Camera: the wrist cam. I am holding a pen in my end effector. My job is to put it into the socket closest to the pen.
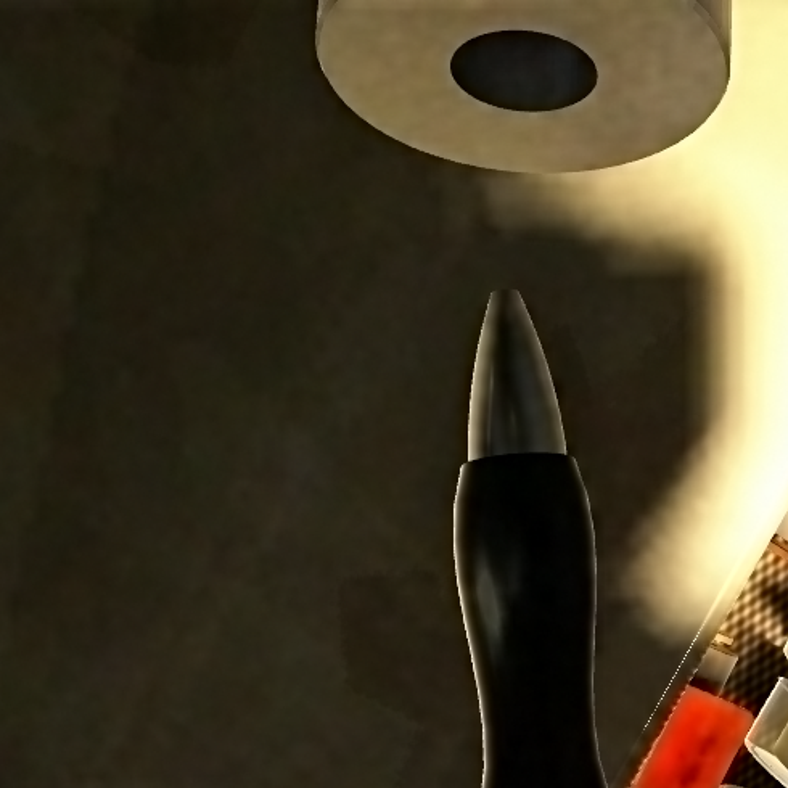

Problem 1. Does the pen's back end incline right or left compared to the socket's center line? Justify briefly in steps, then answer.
Leading end at (504, 289)
30 mm back along its center line: (527, 606)
If it were straight, that would be at (487, 597)
The difference has a component of 40.8 px right
At about 10.96 px/mm, that's 40.8 / 10.96 = 3.7 mm
Its back end leans asin(3.7 / 30) = 7° that way, so its leading end points left
So: right
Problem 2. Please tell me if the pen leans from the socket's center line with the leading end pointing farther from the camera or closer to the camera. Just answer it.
closer
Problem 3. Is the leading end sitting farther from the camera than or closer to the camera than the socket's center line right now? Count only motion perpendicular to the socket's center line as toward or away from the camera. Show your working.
Leading end at (504, 289), socket at (524, 72)
Gap along the axis ≈ 19.1 mm
Pushed straight in, it lands at (514, 107)
Its miss has a component of 35.4 px farther from the camera
Scale that way ≈ 5.67 px/mm
Offset = 35.4 / 5.67 = 6.2 mm
So: farther
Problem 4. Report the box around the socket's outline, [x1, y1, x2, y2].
[450, 30, 597, 111]
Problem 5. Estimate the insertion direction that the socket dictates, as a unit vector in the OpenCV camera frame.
[0.03, -0.97, 0.23]
